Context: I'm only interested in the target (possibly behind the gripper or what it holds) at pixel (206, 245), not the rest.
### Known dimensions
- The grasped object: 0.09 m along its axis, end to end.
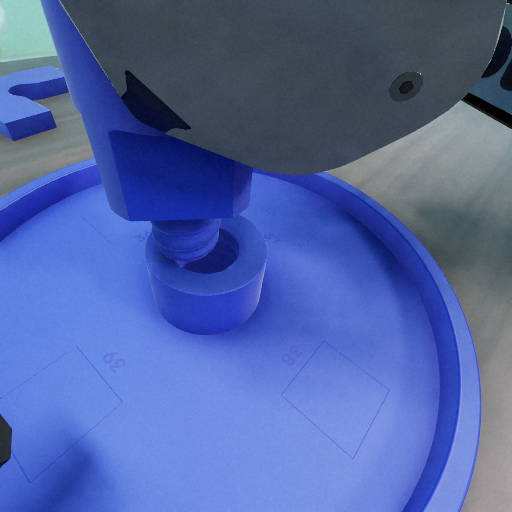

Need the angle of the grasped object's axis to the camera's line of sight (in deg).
46
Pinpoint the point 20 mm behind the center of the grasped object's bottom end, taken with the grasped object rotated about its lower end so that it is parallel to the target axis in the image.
(183, 198)
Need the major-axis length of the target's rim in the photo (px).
73
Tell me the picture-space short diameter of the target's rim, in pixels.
51
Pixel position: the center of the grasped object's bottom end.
(187, 245)
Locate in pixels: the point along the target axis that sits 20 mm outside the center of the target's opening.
(206, 200)
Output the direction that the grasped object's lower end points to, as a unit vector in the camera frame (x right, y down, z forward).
[-0.09, 0.69, 0.72]
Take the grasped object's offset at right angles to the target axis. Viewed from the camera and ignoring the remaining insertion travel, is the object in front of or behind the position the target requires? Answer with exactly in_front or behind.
in_front
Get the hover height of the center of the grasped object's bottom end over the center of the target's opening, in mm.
1.7
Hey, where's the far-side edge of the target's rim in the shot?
(205, 221)
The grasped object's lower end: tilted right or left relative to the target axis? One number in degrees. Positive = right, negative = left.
0
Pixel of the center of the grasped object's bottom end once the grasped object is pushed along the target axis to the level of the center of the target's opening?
(187, 249)
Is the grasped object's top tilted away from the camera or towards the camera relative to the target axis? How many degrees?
1° away
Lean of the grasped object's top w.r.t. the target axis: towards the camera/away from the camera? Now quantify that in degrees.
1° away
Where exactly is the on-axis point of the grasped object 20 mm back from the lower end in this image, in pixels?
(182, 198)
